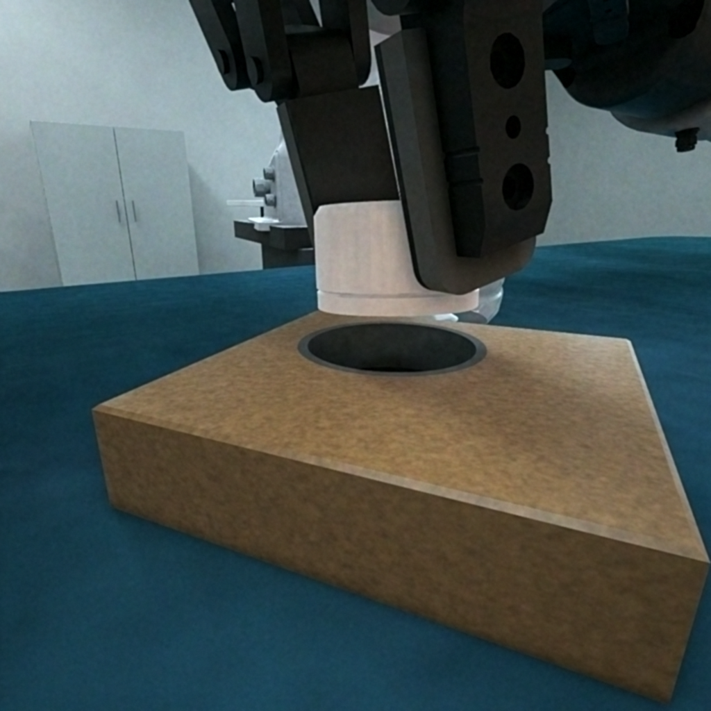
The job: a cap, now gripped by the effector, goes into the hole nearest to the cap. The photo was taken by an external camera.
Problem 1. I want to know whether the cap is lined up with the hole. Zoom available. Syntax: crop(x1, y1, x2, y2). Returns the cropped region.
crop(260, 120, 660, 520)
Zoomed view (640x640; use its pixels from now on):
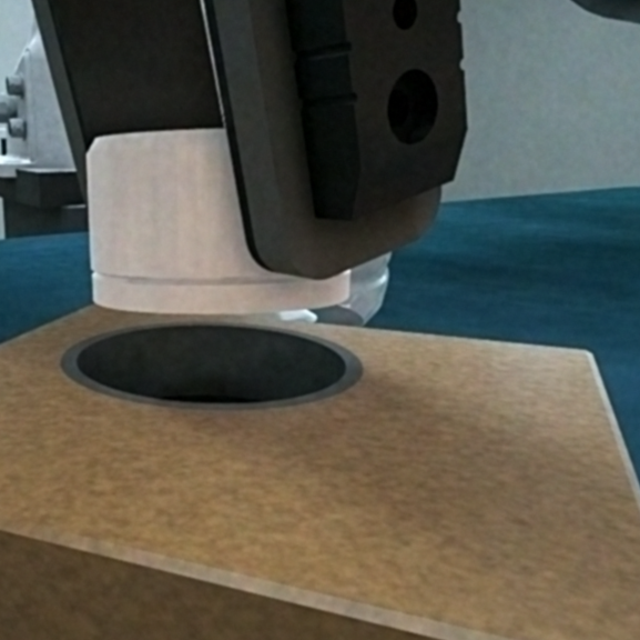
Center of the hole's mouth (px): (209,358)
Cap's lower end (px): (219,299)
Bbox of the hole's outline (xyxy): [76, 325, 346, 403]
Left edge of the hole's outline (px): (77,355)
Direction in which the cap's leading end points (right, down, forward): [0.03, 0.97, 0.26]
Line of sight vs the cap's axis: 81 degrees
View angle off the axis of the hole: 73 degrees

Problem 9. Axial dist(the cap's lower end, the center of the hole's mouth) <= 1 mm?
No
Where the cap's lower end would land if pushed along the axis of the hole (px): (217,372)
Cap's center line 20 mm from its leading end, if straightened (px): (223,137)
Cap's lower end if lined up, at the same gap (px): (211,289)

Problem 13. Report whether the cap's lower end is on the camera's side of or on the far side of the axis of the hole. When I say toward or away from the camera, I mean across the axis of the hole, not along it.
Camera's side

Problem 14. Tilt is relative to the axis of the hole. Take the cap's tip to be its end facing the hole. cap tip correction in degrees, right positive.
-2

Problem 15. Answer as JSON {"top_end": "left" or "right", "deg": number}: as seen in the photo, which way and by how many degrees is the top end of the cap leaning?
{"top_end": "left", "deg": 2}

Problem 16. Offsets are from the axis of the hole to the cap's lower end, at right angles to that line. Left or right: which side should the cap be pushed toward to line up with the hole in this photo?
left

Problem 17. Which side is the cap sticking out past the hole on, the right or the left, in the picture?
right

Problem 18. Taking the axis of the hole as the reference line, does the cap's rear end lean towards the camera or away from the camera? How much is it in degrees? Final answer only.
Away, 3 degrees

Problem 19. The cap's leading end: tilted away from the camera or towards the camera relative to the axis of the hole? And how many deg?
Towards, 3 degrees
